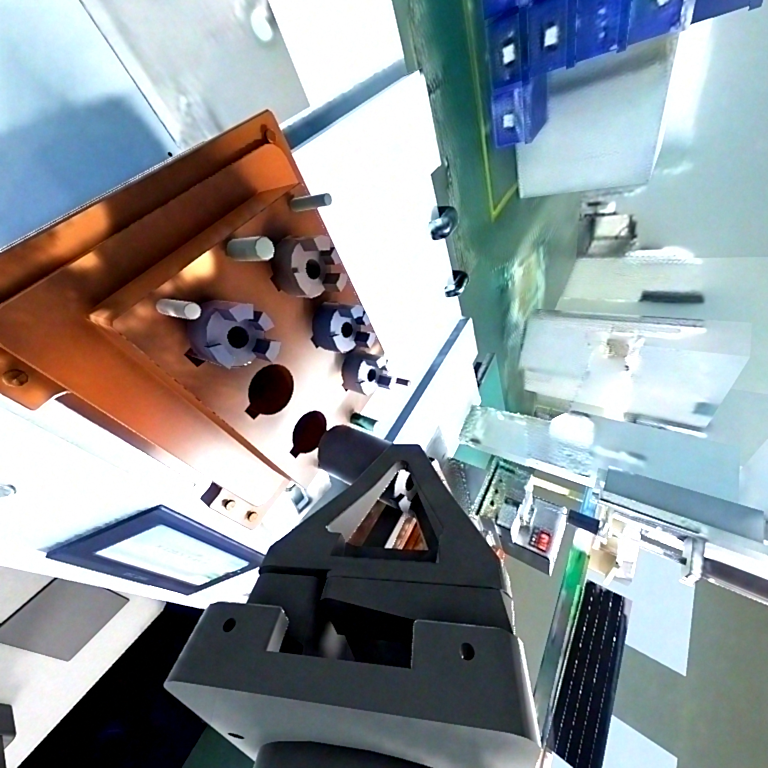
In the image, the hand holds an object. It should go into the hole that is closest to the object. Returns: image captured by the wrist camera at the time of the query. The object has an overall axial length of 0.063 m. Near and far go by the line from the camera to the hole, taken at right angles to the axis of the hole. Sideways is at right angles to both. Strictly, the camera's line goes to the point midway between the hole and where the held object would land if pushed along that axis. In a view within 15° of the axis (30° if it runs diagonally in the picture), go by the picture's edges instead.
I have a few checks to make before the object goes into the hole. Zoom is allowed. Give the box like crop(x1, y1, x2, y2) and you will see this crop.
crop(190, 290, 440, 540)
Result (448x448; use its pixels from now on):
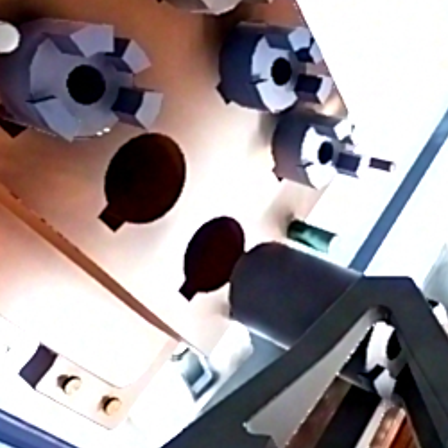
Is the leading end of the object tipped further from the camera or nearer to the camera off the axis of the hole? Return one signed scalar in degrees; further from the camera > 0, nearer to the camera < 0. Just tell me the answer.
0
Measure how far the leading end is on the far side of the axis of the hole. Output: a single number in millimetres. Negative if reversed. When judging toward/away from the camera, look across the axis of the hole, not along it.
-7.1
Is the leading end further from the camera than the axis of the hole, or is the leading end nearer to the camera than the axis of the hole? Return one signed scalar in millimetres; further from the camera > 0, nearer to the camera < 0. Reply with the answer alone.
-7.1
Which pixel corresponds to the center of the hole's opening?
(212, 259)
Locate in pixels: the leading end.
(260, 281)
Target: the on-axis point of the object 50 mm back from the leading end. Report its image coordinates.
(390, 339)
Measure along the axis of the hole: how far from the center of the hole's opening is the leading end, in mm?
30.4 mm
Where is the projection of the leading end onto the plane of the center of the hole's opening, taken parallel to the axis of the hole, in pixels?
(199, 254)
